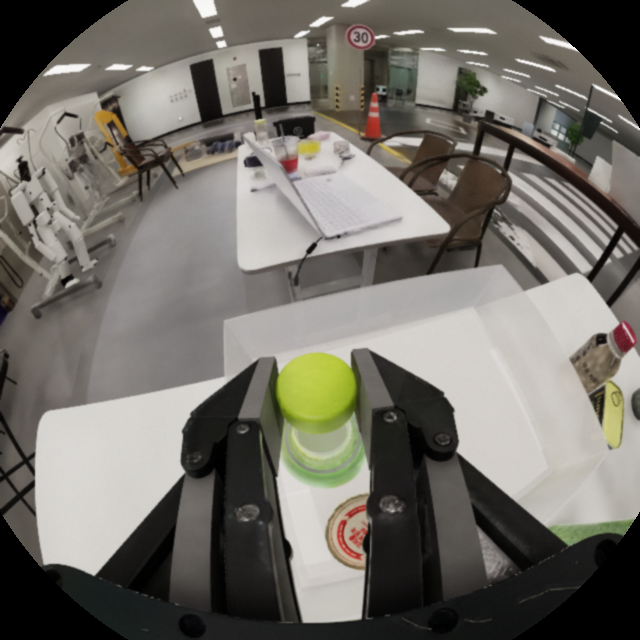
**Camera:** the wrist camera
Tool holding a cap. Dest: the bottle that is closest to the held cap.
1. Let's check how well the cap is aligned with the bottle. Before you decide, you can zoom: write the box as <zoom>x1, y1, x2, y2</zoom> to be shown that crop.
<zoom>250, 340, 390, 480</zoom>
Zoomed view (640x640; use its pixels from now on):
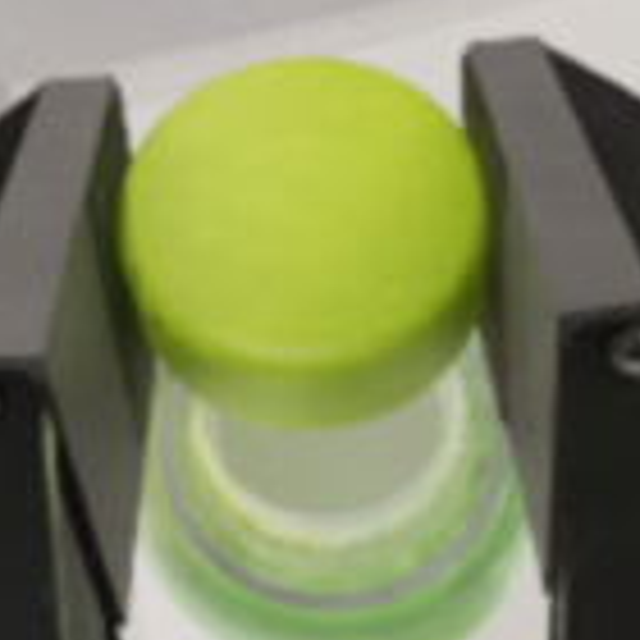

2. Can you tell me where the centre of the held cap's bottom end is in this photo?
(310, 270)

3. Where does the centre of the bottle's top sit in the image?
(325, 391)

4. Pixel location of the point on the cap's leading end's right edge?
(485, 264)

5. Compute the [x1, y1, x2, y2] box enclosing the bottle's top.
[199, 272, 451, 517]

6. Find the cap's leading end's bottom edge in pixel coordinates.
(307, 433)

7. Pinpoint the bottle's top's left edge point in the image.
(196, 391)

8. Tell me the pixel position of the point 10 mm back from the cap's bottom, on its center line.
(301, 210)

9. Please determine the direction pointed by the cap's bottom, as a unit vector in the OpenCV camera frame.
[0.06, 0.72, 0.69]

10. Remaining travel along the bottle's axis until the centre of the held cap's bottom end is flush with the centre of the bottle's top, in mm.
Unclear when looking along the axis: roughly 14 to 27 mm. A look from the side would settle it.

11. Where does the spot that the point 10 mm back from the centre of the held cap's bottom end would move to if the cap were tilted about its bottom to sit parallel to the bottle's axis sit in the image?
(303, 229)

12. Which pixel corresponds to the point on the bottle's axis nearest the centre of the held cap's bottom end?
(315, 337)

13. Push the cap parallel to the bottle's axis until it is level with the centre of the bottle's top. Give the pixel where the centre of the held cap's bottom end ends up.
(320, 335)

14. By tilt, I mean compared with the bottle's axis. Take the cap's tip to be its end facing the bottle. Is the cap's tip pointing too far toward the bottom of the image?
Yes

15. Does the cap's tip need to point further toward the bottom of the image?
No

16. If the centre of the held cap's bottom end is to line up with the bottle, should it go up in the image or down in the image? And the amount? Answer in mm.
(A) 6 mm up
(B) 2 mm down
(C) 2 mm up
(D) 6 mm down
D

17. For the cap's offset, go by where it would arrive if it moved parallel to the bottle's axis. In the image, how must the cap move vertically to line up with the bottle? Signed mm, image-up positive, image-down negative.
-6 mm
